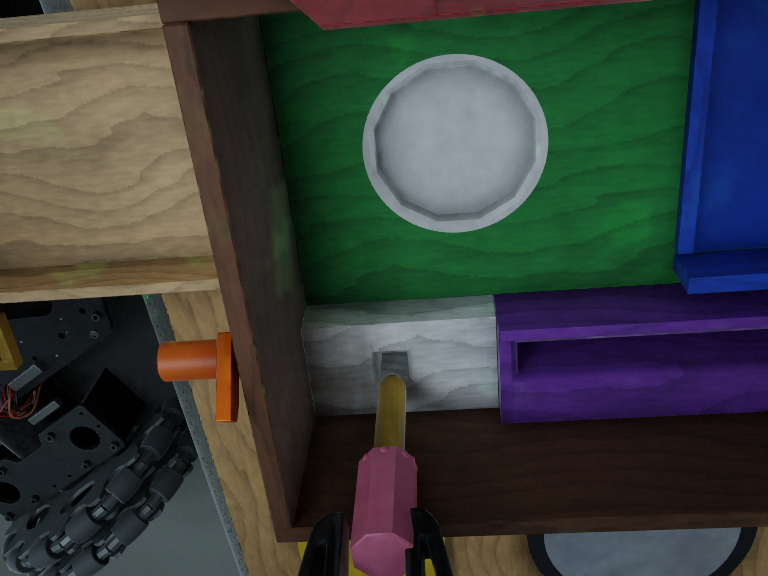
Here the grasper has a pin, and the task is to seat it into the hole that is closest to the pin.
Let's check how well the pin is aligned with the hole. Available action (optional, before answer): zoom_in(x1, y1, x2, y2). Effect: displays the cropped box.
zoom_in(300, 320, 440, 460)
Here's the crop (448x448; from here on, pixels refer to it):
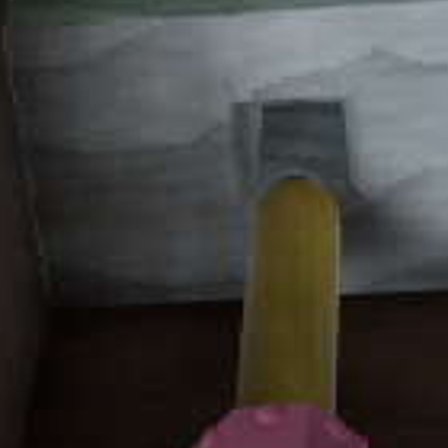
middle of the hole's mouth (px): (298, 153)
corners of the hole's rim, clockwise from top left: (235, 108), (350, 102), (359, 197), (247, 202)
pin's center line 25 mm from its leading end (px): (284, 424)
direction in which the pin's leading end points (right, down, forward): [0.04, -0.49, 0.87]
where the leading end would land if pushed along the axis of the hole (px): (298, 179)
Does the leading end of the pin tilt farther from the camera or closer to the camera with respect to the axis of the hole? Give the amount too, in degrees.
closer, 1°
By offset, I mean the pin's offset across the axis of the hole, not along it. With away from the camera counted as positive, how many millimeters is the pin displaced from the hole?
2 mm
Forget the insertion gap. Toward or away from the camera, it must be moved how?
Toward the camera
